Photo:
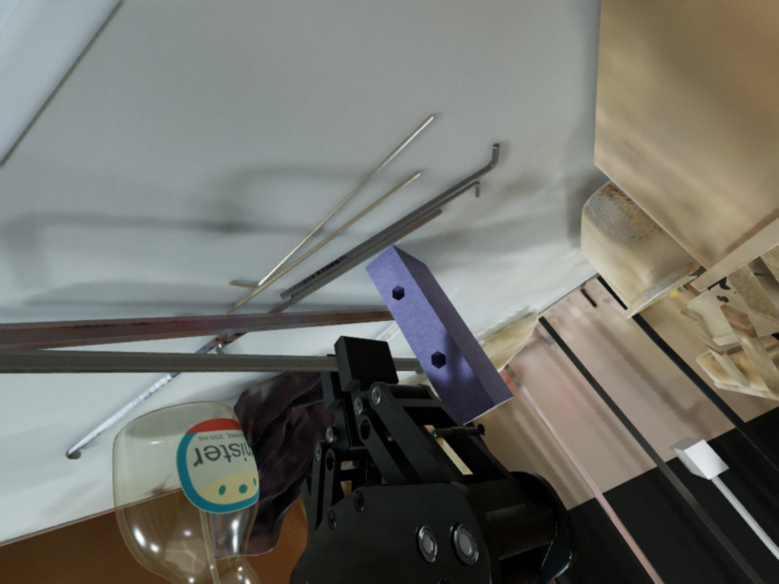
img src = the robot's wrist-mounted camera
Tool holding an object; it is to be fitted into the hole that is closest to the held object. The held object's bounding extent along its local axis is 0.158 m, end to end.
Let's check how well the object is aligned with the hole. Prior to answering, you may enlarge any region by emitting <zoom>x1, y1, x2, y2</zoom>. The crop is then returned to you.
<zoom>380, 320, 480, 420</zoom>
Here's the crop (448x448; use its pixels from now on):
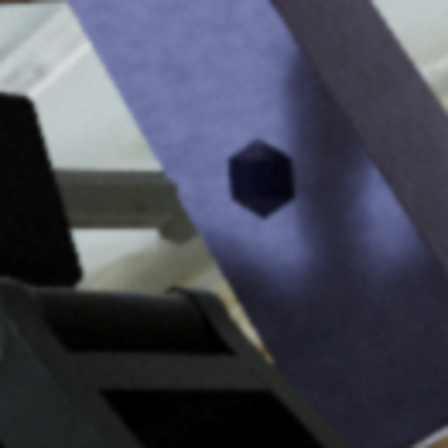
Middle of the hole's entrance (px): [261, 178]
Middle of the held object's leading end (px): [164, 199]
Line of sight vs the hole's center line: 21.3 deg
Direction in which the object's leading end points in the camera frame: [0.80, 0.13, 0.58]
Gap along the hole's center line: 25.1 mm
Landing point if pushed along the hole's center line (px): [264, 198]
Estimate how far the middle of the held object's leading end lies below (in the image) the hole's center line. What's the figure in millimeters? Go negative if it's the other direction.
2.0
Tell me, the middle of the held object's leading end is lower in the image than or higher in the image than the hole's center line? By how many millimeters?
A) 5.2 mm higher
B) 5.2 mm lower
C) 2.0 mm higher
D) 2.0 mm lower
D
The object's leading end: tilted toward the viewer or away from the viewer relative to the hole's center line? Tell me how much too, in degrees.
24.4 deg toward
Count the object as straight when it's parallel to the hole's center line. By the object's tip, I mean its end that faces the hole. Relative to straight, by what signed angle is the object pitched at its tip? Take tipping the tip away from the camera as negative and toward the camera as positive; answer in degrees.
+24.4°
